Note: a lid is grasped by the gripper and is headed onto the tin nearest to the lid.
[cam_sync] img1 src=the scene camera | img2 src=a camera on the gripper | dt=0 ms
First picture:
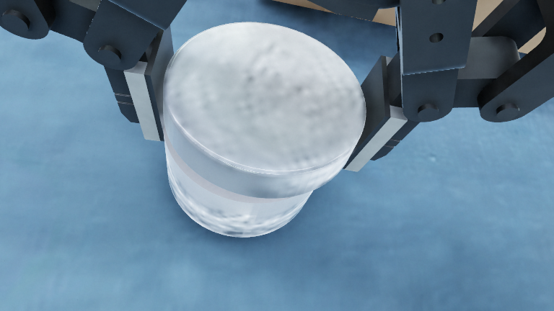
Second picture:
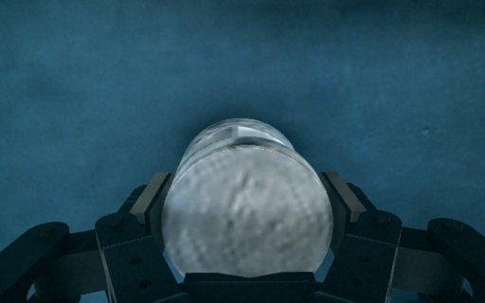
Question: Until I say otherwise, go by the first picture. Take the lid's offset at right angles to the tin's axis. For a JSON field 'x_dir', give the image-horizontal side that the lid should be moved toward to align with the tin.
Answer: left

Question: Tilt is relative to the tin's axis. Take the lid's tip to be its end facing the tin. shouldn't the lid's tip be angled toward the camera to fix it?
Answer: no

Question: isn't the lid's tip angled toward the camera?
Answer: yes
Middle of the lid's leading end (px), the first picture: (262,113)
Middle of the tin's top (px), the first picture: (253,121)
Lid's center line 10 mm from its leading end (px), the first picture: (268,92)
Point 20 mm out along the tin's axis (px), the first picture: (262,83)
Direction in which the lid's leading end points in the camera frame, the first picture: [-0.19, 0.55, 0.81]
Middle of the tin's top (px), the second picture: (240,207)
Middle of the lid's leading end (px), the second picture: (246,215)
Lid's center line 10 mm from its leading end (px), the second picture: (247,225)
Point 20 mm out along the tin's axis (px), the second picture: (240,233)
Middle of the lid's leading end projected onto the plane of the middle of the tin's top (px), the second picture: (246,208)
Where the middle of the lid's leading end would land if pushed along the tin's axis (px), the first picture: (260,123)
